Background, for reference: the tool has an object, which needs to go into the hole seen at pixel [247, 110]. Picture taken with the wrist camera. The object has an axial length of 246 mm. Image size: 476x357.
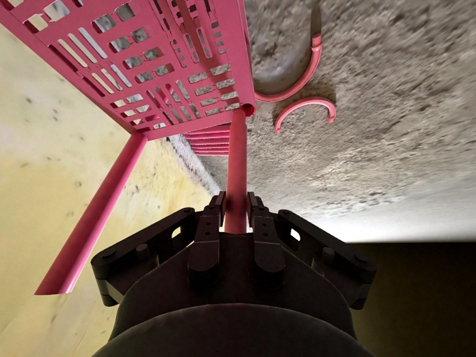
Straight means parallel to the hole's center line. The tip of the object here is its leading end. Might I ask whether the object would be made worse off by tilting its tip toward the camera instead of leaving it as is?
Yes
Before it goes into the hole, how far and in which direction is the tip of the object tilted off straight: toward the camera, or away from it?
11° toward the camera
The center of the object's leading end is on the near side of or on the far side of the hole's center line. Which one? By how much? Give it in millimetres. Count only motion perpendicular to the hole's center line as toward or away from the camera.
Far side, 3 mm
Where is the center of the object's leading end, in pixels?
(239, 114)
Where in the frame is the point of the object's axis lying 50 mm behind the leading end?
(238, 142)
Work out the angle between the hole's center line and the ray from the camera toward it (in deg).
32 deg
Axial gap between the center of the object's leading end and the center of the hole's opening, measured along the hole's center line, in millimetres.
Unclear from this far: about 0 to 15 mm. A closer look would settle it.
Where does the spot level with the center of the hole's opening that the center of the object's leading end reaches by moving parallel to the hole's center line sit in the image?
(239, 112)
